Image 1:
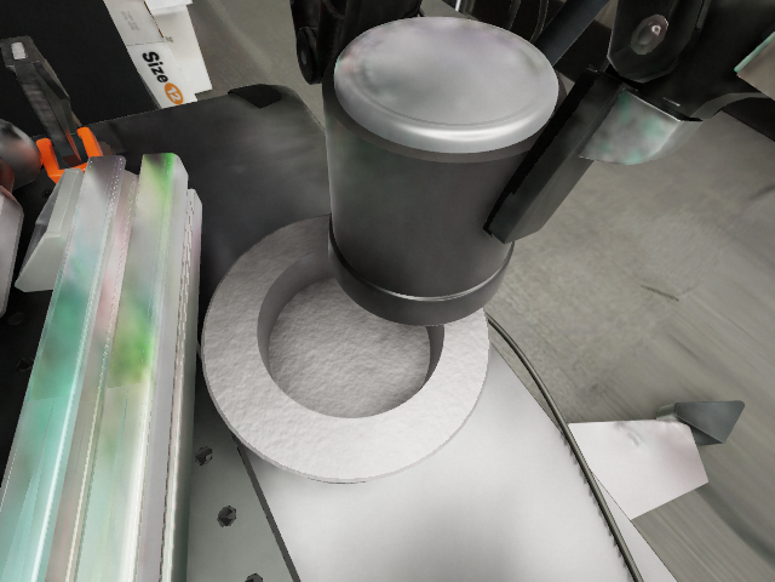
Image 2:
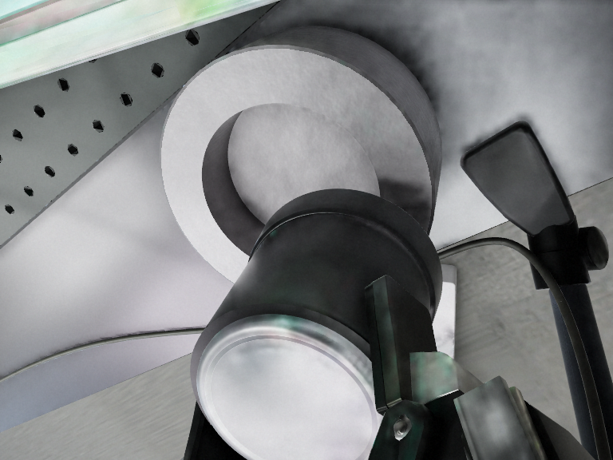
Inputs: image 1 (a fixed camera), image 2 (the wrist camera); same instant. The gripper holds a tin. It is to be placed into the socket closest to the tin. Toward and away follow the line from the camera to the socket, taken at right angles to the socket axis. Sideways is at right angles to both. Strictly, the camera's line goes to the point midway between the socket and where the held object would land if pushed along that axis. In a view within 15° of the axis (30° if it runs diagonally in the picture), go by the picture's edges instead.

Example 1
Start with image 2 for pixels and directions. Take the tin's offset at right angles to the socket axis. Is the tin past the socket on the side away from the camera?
Yes
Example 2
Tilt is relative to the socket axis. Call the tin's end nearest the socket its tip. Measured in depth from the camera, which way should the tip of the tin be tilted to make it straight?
Toward the camera
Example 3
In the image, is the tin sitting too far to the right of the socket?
Yes
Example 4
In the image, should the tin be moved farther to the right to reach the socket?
No
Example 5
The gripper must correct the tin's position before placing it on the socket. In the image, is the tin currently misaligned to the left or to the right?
To the right
